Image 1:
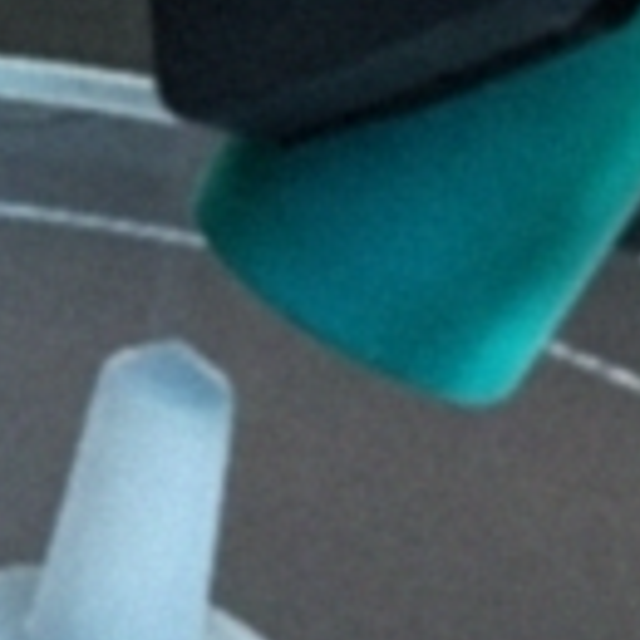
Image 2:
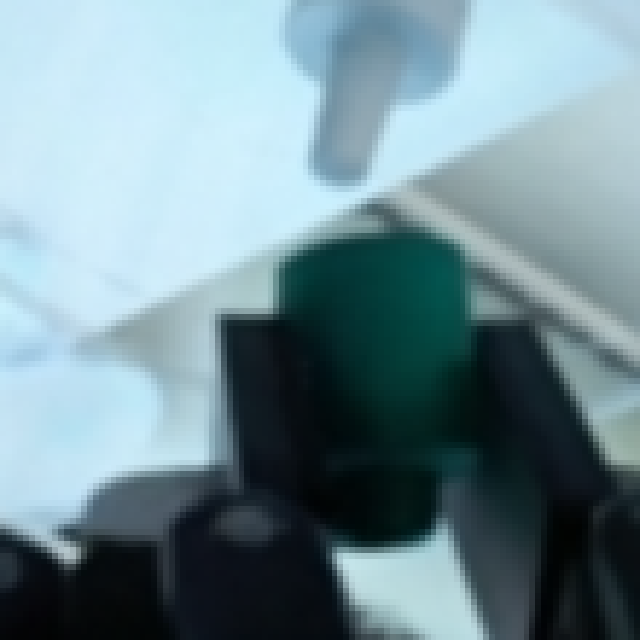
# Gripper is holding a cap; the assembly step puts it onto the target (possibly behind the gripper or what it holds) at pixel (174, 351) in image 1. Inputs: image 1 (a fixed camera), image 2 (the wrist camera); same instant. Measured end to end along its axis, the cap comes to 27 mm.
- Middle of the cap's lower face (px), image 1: [343, 298]
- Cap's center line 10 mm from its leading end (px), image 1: [457, 110]
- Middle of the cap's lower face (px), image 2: [370, 259]
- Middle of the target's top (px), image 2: [333, 183]
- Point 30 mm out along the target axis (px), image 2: [253, 468]
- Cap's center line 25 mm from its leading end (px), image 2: [380, 519]
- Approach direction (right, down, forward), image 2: [0.28, -0.84, 0.47]
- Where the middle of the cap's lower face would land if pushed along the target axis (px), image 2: [380, 221]
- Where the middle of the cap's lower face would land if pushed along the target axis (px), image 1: [324, 386]
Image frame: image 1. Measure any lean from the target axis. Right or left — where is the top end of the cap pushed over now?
It is pushed over to the right.
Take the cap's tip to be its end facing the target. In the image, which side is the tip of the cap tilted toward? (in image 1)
Left
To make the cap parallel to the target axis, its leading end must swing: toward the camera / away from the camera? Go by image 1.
Away
